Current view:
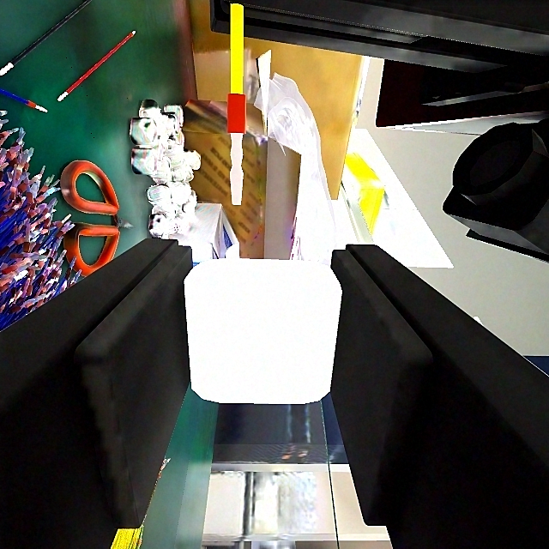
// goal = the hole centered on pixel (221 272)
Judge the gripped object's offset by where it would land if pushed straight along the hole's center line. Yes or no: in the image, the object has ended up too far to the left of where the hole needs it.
No
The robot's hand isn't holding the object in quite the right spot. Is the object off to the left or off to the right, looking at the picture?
It's off to the right.
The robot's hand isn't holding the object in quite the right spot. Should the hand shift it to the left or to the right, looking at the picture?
It should shift it to the left.
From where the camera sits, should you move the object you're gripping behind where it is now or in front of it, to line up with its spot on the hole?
In front
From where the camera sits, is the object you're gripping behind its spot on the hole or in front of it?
Behind
